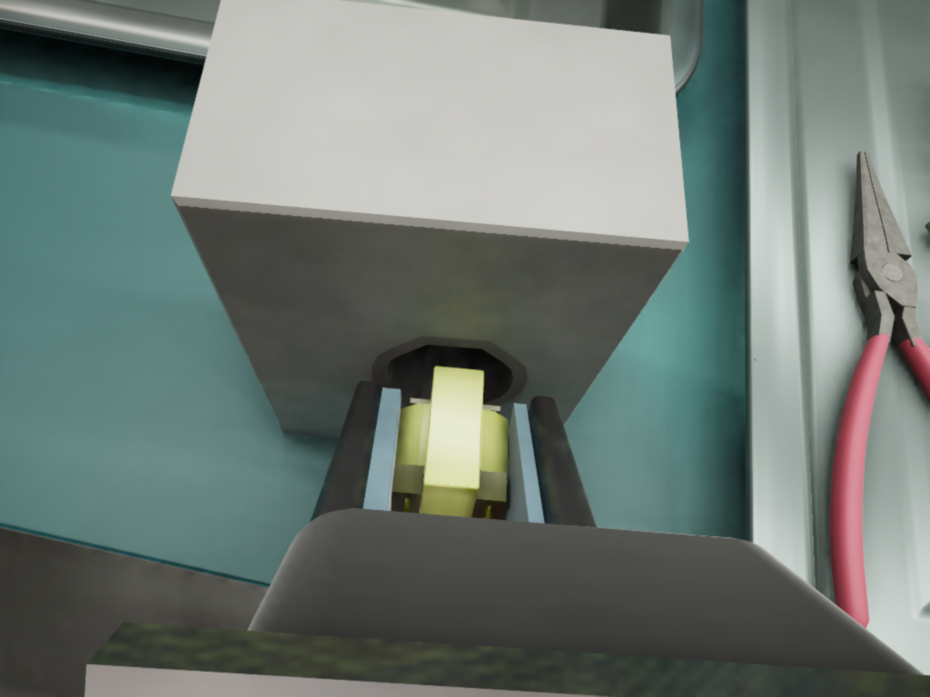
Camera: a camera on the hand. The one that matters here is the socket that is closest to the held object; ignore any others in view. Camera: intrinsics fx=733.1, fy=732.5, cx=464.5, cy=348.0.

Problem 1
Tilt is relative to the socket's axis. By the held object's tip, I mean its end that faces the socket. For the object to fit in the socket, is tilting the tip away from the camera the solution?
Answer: No
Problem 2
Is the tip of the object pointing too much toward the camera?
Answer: No
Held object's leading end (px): (452, 406)
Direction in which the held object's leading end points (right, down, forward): [0.05, -0.82, 0.57]
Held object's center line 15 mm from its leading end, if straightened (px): (447, 492)
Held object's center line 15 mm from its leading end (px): (447, 487)
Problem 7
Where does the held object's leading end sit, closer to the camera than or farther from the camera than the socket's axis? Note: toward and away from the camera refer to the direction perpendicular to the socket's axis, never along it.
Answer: Closer
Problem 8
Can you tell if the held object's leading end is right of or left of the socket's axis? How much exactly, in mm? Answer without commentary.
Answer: Right, 1.0 mm
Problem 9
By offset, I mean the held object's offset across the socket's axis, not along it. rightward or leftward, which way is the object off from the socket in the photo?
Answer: rightward
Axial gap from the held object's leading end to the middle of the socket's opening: 6.1 mm
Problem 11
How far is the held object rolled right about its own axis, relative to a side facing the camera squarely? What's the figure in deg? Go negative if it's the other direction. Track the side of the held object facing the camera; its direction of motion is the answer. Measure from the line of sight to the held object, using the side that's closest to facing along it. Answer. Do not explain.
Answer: 3
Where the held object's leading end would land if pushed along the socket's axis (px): (454, 374)
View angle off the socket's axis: 68°
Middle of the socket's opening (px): (448, 379)
